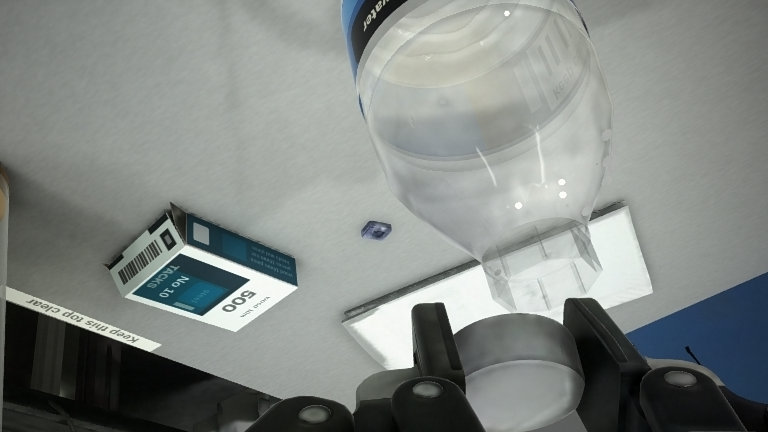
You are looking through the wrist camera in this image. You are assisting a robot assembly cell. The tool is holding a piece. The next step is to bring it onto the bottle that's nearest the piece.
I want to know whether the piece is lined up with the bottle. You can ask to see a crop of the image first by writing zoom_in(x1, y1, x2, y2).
zoom_in(300, 112, 620, 432)
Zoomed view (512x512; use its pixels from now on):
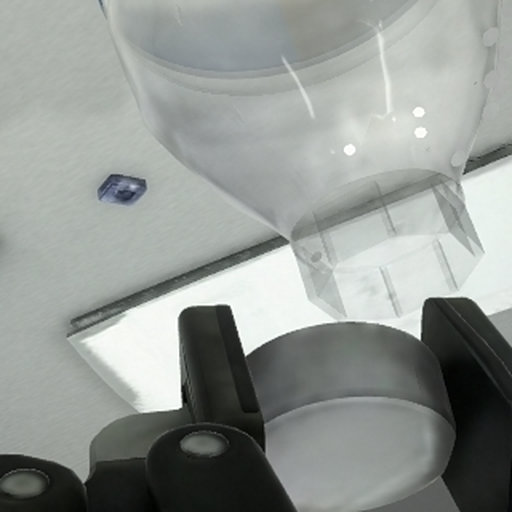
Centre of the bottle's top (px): (396, 277)
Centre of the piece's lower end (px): (330, 383)
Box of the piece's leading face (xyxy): [223, 317, 439, 442]
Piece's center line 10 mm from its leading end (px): (342, 448)
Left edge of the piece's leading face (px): (226, 406)
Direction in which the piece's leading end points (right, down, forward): [-0.05, -0.71, 0.70]
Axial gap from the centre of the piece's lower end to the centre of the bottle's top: 9 mm
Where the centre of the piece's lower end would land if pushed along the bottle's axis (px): (313, 326)
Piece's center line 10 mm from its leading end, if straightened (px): (351, 451)
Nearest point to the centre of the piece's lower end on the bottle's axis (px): (417, 335)
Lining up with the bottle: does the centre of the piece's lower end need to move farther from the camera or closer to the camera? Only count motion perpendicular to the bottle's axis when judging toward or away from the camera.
Closer
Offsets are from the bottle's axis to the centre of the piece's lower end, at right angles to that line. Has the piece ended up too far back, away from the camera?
Yes
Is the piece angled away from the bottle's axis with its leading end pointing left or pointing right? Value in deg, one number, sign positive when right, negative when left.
4.6
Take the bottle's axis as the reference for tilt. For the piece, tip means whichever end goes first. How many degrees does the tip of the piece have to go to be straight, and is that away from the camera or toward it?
9.2°, toward the camera
